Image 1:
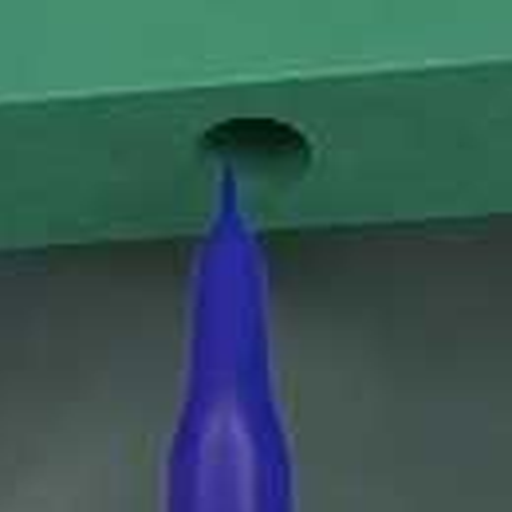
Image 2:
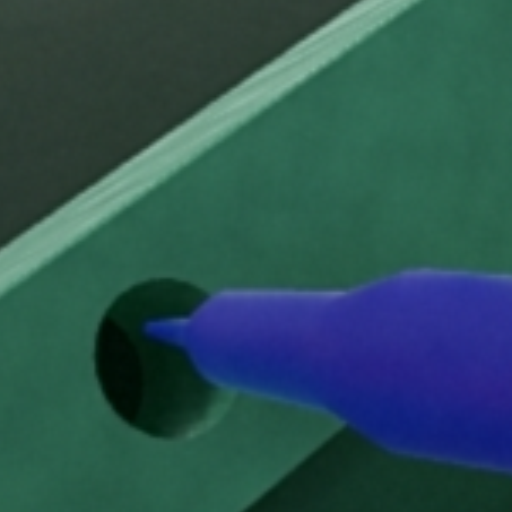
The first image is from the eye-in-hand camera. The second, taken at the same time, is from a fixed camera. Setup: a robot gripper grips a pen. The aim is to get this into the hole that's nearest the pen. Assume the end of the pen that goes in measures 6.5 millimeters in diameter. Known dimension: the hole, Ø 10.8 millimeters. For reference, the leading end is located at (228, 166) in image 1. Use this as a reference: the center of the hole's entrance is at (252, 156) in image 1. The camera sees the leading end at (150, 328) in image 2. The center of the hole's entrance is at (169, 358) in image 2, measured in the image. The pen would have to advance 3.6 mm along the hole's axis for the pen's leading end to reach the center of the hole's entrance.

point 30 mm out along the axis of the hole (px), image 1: (247, 448)
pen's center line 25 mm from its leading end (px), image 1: (228, 440)
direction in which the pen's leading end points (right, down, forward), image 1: [0.00, -0.92, 0.39]
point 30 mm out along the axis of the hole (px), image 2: (416, 303)
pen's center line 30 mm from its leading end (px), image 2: (452, 366)
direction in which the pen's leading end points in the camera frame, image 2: [-0.71, -0.09, 0.70]
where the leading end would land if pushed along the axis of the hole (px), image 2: (125, 334)
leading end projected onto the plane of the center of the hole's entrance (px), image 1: (229, 135)
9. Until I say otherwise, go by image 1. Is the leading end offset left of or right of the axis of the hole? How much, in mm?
left, 2.1 mm
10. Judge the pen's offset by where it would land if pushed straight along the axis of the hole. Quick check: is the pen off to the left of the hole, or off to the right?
It's off to the left.
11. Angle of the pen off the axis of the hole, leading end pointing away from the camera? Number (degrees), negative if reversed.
-12
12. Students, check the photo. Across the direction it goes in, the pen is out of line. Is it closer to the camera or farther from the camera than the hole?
Closer
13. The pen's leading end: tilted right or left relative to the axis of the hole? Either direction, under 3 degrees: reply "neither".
neither
